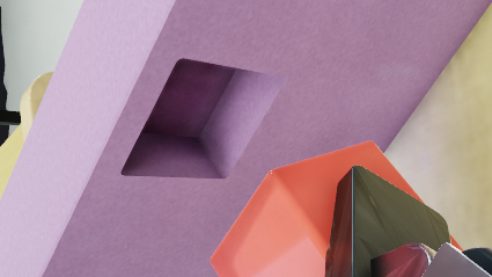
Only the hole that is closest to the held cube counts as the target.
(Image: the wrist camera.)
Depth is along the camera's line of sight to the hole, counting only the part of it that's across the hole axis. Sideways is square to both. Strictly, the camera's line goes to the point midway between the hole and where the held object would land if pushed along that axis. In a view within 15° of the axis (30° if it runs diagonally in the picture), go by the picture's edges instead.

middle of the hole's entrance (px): (205, 125)
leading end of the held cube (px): (289, 198)
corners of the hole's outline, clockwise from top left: (178, 57), (287, 77), (226, 179), (118, 175)
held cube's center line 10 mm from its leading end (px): (318, 239)
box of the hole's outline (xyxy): [118, 57, 287, 179]
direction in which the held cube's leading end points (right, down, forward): [-0.54, -0.72, 0.45]
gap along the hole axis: 28.5 mm
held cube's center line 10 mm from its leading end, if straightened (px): (317, 235)
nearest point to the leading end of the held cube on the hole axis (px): (267, 214)
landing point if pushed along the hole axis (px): (224, 111)
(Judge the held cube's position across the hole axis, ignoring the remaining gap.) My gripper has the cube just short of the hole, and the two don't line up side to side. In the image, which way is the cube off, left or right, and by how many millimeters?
Right, 5.3 mm
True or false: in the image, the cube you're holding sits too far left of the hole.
False
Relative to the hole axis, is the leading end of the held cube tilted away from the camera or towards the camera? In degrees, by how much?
towards, 13°
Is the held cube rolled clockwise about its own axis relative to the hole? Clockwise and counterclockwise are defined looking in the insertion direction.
no
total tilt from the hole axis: 13°
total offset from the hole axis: 5.3 mm
